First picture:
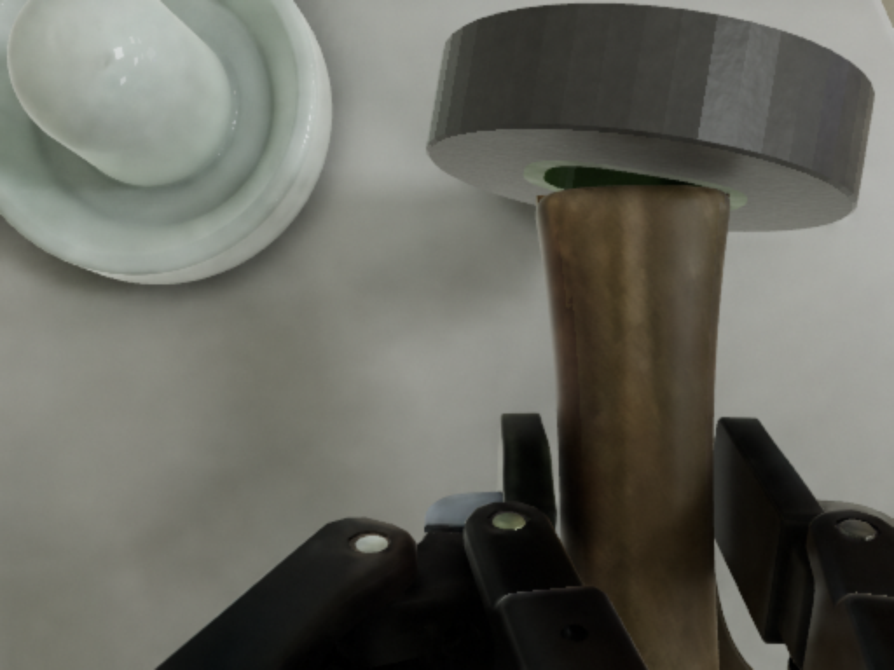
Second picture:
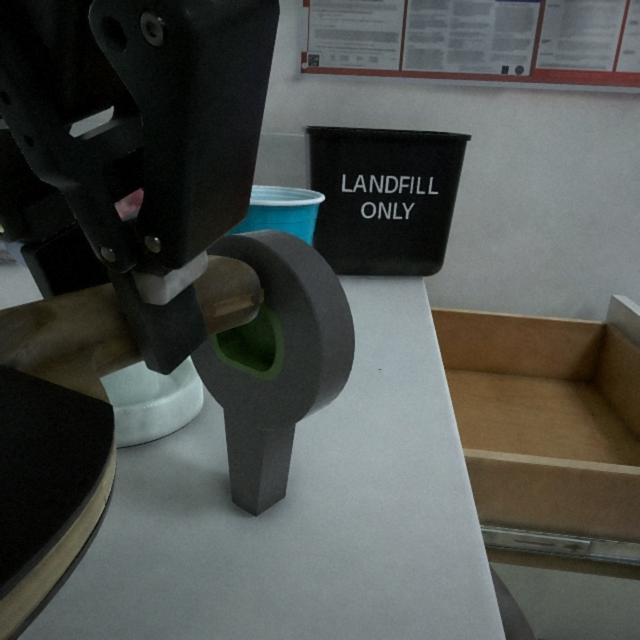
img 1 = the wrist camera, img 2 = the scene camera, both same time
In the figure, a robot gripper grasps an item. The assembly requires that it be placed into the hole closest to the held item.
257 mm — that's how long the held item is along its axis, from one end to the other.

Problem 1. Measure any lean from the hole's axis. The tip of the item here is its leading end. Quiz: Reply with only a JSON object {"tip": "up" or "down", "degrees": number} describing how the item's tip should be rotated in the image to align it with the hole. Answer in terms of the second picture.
{"tip": "down", "degrees": 4}

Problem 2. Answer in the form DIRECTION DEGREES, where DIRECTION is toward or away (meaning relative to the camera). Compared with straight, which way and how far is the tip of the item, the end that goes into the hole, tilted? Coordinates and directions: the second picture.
away 10

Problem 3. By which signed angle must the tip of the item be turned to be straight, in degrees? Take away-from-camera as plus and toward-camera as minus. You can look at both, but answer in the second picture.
-10°

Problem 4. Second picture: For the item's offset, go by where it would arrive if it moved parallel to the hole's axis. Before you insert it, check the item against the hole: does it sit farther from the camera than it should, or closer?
Closer

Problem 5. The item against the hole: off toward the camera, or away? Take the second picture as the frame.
toward the camera

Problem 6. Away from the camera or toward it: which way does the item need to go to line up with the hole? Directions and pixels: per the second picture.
away

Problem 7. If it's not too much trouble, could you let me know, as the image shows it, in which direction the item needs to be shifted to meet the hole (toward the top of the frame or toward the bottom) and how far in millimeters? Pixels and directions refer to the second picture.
Toward the bottom of the frame, 20.3 mm

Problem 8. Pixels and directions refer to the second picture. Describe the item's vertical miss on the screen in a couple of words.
Too far up

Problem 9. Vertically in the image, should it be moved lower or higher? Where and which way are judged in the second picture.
Lower
